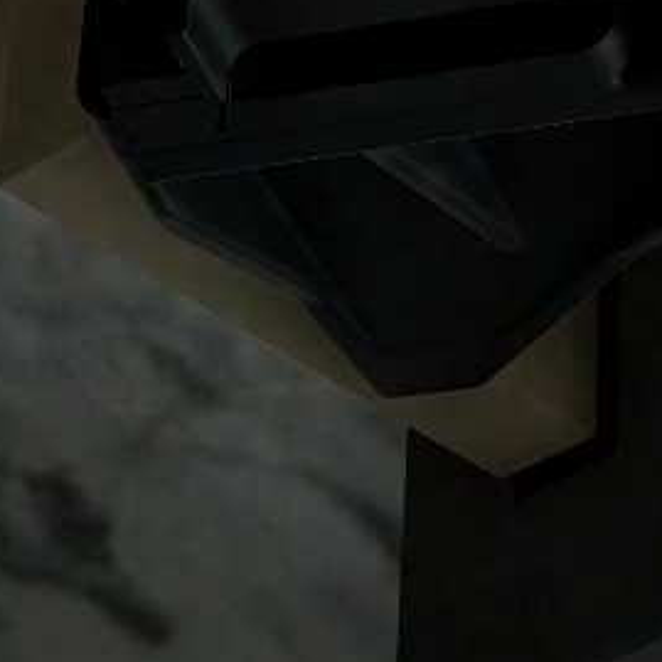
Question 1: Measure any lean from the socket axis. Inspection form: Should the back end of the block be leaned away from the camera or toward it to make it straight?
The back end should be leaned 2° away from the camera.
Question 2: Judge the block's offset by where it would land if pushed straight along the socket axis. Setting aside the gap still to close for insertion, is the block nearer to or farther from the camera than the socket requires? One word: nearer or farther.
farther
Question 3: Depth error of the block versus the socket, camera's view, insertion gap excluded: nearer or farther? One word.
farther
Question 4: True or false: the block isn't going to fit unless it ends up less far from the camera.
True
